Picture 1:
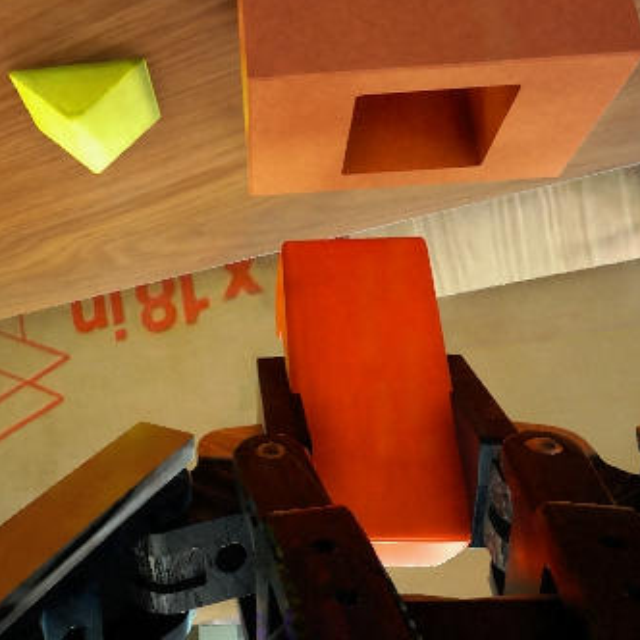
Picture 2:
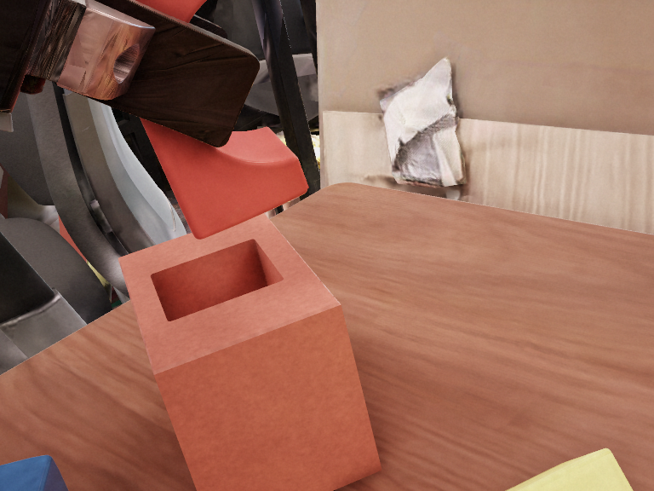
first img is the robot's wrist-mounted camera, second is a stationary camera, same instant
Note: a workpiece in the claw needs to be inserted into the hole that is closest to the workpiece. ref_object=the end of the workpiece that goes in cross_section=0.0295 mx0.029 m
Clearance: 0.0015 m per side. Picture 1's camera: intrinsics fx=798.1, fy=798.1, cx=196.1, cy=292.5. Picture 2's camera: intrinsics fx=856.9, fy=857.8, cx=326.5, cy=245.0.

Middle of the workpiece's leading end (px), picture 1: (344, 269)
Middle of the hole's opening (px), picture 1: (423, 133)
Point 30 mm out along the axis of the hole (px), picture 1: (443, 261)
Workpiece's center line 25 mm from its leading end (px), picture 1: (356, 377)
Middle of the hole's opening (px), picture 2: (214, 277)
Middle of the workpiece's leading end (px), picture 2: (242, 198)
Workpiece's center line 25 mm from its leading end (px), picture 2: (203, 105)
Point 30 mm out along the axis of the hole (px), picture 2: (182, 177)
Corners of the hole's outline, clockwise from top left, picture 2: (149, 274), (253, 238), (284, 279), (167, 322)
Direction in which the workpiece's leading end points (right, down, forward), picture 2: [0.31, 0.84, 0.45]
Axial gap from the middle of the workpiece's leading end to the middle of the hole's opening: 26 mm
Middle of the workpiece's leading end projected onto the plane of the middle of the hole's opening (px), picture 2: (268, 290)
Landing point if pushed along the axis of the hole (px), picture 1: (333, 164)
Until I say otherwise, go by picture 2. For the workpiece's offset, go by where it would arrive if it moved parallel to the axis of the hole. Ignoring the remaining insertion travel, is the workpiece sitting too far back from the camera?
No.
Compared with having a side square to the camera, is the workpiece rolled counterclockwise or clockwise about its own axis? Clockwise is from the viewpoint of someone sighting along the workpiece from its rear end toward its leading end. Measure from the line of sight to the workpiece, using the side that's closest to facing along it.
Counterclockwise
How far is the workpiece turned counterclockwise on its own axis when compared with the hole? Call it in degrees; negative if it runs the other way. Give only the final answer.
-2
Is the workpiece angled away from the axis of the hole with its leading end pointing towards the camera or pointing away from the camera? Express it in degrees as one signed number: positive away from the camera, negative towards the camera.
1
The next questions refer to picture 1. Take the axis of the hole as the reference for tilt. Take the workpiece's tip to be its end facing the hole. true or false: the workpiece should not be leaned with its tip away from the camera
true
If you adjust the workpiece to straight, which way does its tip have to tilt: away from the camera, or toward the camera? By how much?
Toward the camera, 6 degrees
